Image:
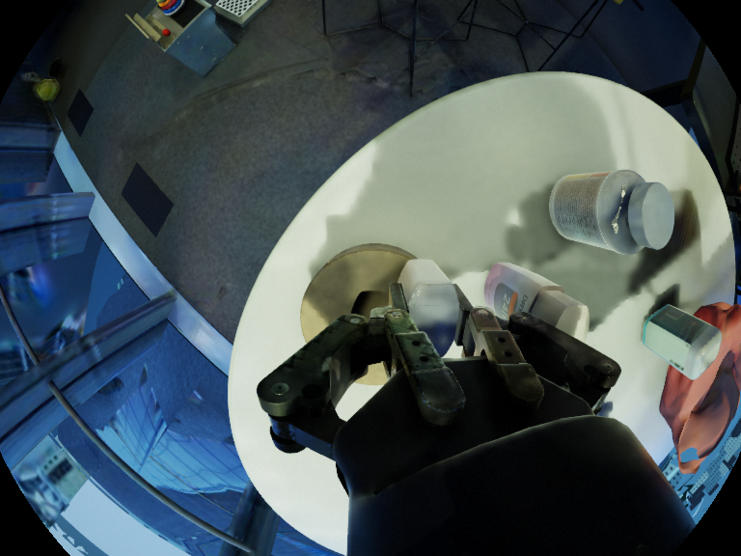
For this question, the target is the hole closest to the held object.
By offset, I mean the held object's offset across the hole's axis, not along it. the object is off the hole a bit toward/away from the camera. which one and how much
toward, 20.3 mm
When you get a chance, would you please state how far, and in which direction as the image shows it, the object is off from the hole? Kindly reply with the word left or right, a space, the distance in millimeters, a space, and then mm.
right 32.1 mm
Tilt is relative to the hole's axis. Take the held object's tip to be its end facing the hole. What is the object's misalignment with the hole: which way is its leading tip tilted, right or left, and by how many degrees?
Left, 2 degrees
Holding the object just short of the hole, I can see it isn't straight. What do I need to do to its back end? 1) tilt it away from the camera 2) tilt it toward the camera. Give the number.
2
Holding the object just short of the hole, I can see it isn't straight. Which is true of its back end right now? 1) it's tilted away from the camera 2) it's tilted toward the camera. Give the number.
1
